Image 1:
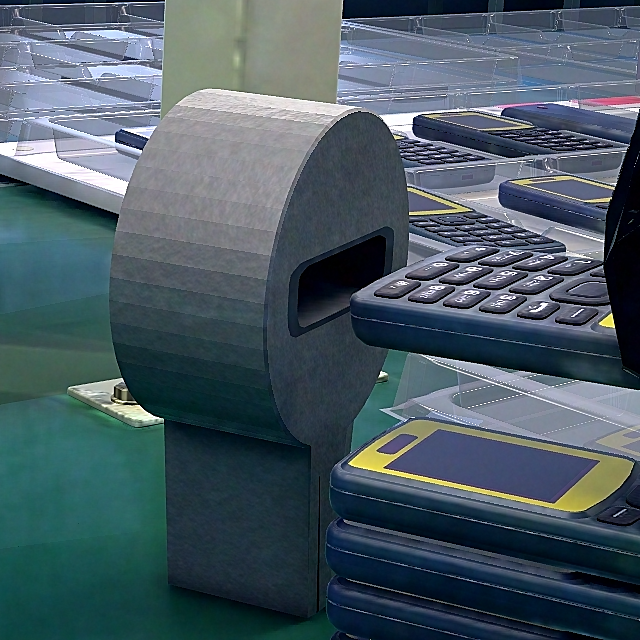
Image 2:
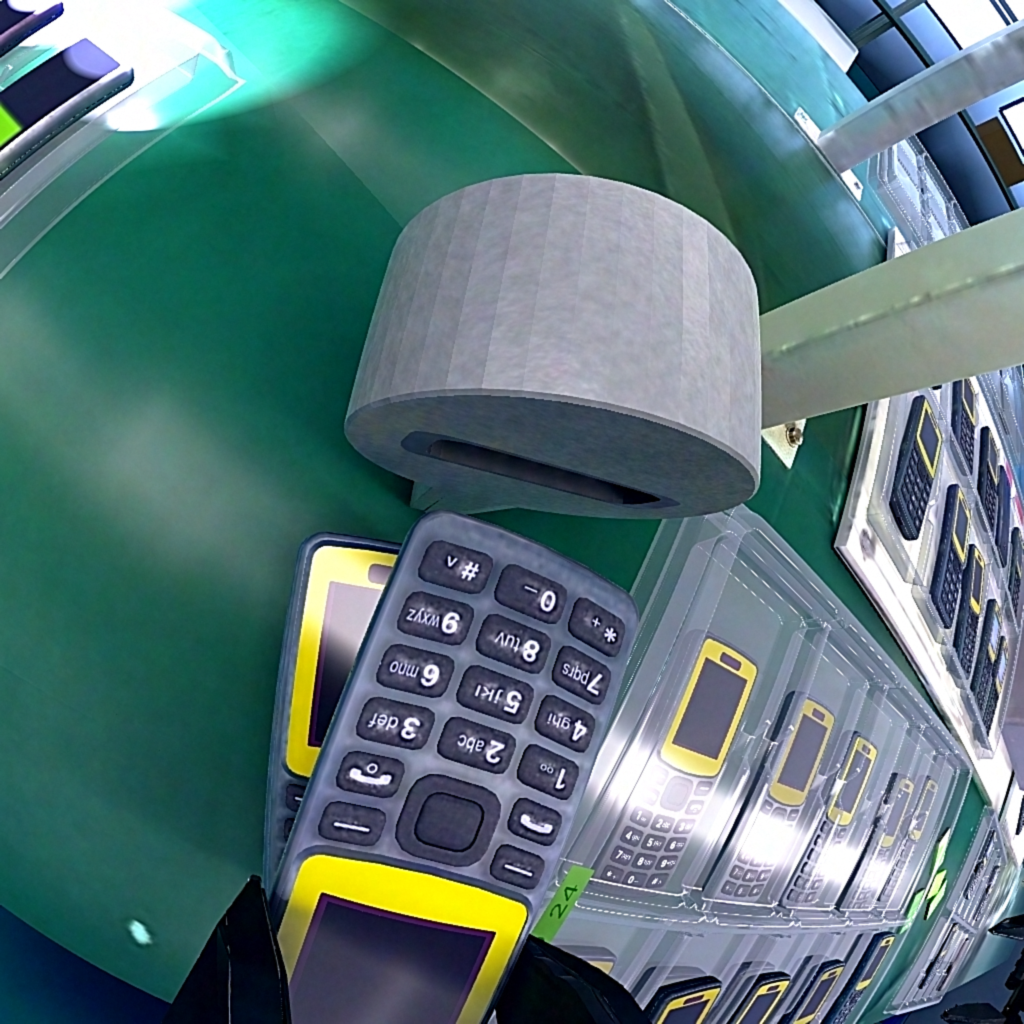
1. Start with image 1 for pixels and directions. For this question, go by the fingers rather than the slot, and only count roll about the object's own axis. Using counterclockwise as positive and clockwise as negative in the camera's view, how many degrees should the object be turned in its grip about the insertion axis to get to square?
-9°

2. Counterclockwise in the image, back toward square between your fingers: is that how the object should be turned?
No

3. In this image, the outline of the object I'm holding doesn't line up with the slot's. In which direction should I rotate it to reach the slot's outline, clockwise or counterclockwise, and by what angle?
Clockwise, 7°.

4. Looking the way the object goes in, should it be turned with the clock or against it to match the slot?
With it

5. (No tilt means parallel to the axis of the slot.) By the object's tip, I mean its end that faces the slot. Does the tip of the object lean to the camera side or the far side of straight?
It leans to the far side, by 15°.
